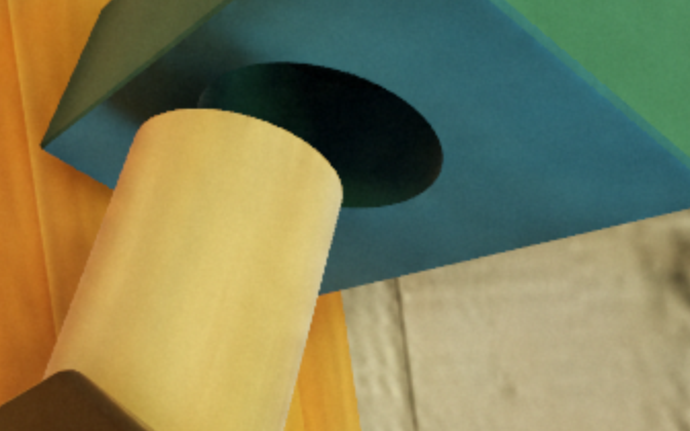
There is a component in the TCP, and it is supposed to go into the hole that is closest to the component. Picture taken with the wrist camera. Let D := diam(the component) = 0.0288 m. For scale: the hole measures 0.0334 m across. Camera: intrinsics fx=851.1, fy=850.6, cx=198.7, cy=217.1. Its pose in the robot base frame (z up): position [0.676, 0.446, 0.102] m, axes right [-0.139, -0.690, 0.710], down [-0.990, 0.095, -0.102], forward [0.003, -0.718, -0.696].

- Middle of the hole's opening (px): x=315, y=143
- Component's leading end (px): x=237, y=169
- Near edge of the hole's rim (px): x=343, y=71
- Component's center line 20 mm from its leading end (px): x=195, y=303
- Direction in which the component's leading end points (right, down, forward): [0.29, -0.87, 0.41]
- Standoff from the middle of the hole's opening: 6.0 mm
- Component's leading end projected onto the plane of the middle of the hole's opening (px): x=249, y=132

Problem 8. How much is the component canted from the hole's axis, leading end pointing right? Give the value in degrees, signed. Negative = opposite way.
-1

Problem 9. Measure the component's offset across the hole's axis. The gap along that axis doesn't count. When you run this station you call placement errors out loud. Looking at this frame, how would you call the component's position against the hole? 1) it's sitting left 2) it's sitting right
1

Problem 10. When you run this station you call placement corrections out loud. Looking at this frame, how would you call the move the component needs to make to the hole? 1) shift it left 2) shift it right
2

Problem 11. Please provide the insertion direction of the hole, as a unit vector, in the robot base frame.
[0.81, -0.59, 0.00]

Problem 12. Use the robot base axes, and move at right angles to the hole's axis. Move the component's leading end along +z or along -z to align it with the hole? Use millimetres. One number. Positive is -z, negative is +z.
-7.9

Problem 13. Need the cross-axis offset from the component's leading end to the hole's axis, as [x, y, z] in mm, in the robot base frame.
[-2.9, -3.9, 7.9]

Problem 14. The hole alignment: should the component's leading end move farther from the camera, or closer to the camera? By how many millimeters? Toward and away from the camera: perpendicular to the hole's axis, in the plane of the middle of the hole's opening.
2.3 mm closer

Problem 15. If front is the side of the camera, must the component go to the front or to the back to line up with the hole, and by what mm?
To the front, 2.3 mm.
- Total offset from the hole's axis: 9.3 mm
